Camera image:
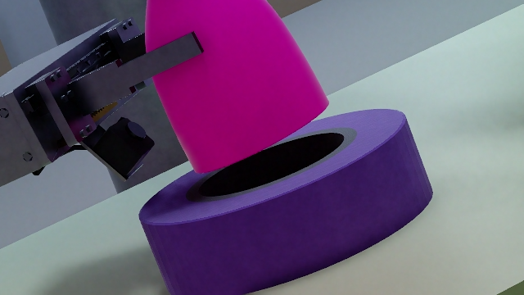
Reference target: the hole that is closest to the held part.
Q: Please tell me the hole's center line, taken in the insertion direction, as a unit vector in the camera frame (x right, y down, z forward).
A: [0.35, 0.91, 0.20]

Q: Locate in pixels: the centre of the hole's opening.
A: (271, 164)

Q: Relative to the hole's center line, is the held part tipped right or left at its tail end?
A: Left

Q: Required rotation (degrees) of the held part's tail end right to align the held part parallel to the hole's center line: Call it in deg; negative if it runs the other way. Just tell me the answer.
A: 6

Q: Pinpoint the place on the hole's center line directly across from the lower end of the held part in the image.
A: (260, 137)

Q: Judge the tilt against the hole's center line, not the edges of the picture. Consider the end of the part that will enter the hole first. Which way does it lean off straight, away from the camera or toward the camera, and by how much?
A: Toward the camera, 3°

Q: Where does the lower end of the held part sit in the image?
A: (262, 137)

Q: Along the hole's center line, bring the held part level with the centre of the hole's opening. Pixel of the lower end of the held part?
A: (272, 163)

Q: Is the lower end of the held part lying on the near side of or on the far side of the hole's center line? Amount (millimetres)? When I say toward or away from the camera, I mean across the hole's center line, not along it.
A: Can't tell exactly from this view: probably between 3 mm to the near side and 8 mm to the far side. A closer look or another angle would help.
